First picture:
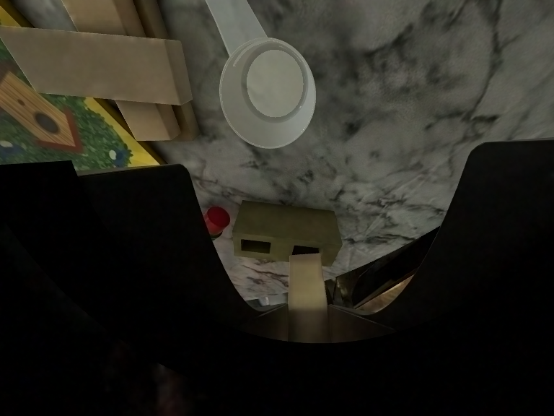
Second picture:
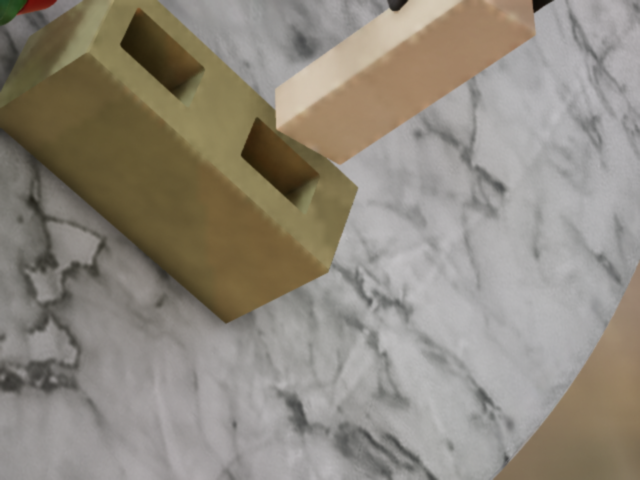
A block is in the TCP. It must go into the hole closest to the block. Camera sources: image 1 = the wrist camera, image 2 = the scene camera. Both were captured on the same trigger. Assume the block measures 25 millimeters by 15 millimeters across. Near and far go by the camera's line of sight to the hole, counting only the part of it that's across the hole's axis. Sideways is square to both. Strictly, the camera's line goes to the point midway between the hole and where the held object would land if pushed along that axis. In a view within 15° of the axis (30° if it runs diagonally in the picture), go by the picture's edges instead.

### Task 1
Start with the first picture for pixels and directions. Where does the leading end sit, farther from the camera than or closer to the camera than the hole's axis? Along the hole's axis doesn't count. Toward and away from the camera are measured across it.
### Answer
Closer
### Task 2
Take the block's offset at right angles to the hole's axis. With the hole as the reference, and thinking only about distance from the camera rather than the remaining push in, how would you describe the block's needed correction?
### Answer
Further from the camera
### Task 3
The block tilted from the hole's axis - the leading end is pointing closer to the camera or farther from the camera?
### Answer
Farther
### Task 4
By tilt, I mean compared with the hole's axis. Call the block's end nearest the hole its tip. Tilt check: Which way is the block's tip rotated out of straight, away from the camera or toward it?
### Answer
The tip is rotated 6° away from the camera.
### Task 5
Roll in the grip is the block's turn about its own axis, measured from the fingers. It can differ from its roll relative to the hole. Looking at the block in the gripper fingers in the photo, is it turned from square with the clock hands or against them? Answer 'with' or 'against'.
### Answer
against
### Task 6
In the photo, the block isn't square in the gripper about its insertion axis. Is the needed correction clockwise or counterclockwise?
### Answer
Clockwise
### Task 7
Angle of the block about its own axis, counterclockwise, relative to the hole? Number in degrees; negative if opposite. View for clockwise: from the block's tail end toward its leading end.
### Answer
17
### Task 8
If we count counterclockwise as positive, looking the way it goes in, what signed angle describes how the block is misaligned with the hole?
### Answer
17°
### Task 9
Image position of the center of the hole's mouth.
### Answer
(307,252)
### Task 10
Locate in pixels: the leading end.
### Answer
(305,259)
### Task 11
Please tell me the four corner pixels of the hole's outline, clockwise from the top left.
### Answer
(294,245), (324,248), (319,259), (291,256)
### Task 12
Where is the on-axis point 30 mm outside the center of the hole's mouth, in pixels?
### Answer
(309,284)
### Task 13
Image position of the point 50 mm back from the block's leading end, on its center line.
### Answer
(309,324)
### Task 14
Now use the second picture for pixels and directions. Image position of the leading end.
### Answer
(307,127)
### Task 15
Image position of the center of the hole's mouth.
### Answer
(281,165)
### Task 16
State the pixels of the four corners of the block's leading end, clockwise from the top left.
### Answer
(273,88), (338,125), (340,166), (274,130)
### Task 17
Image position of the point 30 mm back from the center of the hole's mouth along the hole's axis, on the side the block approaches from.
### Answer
(354,124)
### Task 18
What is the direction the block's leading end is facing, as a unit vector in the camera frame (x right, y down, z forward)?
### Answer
[-0.69, 0.44, 0.57]
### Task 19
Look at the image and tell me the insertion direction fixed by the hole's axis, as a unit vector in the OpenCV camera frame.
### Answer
[-0.69, 0.36, 0.63]
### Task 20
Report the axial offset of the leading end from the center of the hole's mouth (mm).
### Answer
12.0 mm
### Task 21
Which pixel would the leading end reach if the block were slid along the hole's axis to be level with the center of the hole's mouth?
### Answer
(278,144)
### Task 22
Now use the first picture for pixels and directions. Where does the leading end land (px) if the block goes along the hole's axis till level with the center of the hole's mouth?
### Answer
(304,248)
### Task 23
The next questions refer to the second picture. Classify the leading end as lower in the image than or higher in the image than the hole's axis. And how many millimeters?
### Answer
Higher, 5.8 mm
